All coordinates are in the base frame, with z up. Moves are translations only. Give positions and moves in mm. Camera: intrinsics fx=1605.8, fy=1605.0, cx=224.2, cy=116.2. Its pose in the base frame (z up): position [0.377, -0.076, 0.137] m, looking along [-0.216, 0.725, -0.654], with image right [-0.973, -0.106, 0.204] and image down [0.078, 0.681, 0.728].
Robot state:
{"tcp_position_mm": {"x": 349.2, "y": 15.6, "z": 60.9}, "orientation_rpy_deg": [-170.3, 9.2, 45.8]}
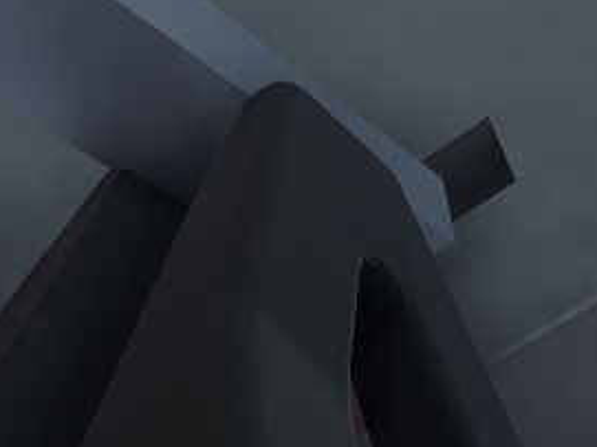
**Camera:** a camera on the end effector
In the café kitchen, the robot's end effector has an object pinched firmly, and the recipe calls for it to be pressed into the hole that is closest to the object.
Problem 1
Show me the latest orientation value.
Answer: [-170.3, 9.2, 45.8]
